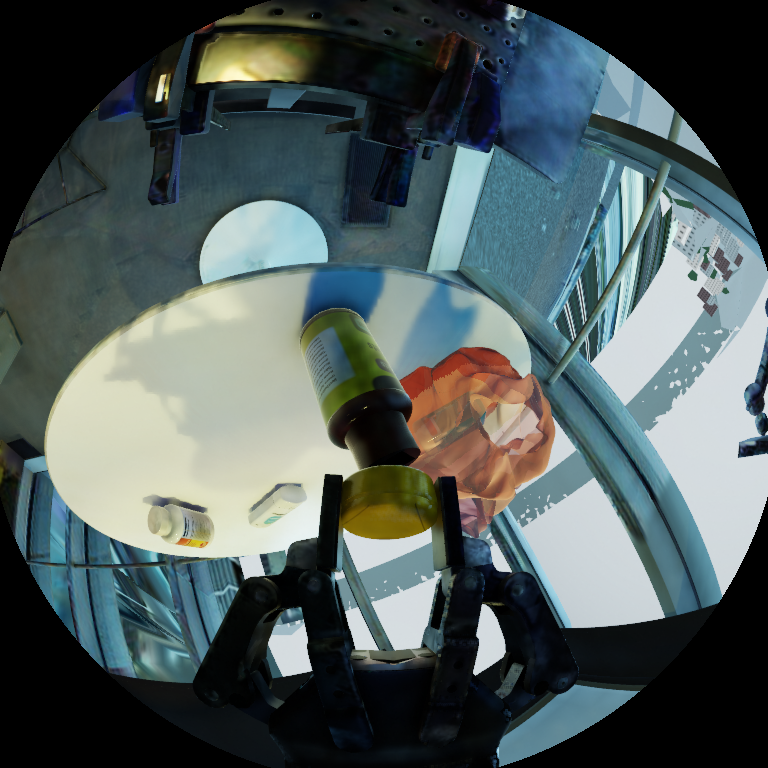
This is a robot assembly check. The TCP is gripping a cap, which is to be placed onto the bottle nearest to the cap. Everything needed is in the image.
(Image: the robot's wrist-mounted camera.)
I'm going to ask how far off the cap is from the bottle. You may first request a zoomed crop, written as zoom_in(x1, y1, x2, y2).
zoom_in(270, 360, 490, 580)
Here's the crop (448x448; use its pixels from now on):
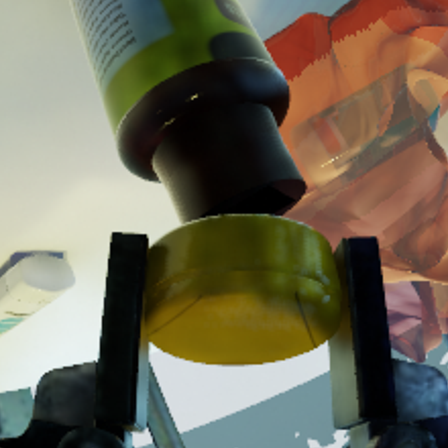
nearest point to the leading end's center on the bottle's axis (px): (273, 268)

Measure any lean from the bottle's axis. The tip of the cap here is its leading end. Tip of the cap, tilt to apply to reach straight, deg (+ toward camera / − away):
18°

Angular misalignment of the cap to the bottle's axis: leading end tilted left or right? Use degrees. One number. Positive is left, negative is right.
-18

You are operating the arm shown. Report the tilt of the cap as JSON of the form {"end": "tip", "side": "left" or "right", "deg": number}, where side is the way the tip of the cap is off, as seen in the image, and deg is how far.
{"end": "tip", "side": "right", "deg": 18}

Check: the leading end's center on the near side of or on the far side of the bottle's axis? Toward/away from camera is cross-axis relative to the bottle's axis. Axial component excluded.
near side

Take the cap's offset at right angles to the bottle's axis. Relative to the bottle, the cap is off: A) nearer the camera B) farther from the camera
A
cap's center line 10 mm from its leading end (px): (241, 308)
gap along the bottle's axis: 15.3 mm
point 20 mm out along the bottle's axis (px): (281, 285)
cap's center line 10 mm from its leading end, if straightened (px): (258, 308)
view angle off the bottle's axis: 72 deg
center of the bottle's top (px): (247, 214)
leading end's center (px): (239, 266)
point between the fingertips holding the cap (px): (241, 249)
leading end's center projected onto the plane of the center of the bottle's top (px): (211, 206)
